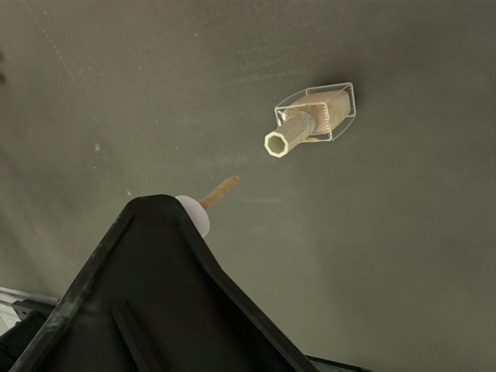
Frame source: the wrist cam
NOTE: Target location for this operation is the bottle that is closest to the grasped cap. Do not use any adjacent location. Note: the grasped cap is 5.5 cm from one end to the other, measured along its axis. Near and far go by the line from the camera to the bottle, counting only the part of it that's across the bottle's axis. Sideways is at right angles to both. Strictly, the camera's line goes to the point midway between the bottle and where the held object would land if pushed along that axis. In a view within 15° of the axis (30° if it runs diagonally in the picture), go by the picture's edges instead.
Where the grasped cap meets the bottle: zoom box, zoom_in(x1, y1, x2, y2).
zoom_in(170, 120, 330, 280)
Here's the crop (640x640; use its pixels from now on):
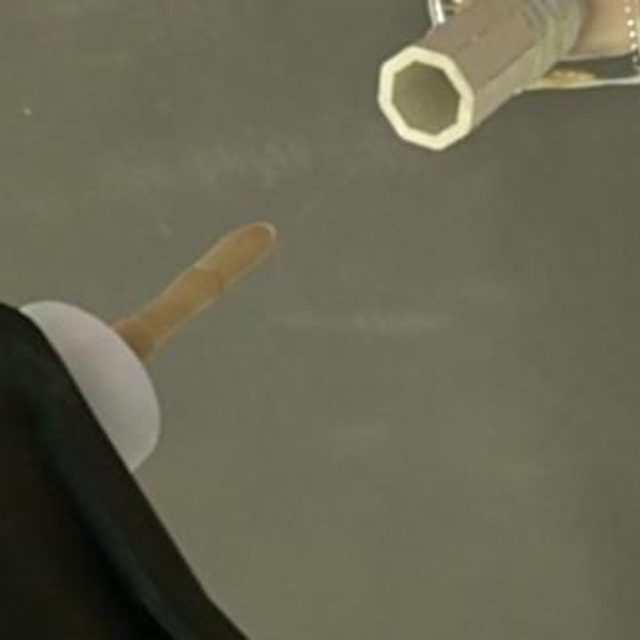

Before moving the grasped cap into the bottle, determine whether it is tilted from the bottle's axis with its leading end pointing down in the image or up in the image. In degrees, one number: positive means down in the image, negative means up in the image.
-1

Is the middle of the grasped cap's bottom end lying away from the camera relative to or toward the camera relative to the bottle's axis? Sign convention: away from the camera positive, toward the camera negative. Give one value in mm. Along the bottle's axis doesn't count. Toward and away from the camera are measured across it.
4.5

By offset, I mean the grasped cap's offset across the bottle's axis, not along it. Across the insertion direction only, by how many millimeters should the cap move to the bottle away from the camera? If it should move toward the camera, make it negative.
-4.5 mm

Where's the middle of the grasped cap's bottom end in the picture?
[264, 231]

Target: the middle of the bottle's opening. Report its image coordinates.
[425, 98]

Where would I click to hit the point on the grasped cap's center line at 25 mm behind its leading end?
[96, 372]

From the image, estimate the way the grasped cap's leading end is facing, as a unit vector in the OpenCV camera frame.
[0.50, -0.46, 0.74]

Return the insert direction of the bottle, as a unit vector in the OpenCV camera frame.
[0.51, -0.44, 0.73]

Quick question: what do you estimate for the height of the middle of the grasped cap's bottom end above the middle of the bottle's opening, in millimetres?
26.1 mm

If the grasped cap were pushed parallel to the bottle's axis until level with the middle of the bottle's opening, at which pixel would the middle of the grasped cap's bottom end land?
[399, 123]

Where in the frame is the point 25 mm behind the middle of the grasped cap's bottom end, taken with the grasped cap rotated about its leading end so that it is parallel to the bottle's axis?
[92, 367]
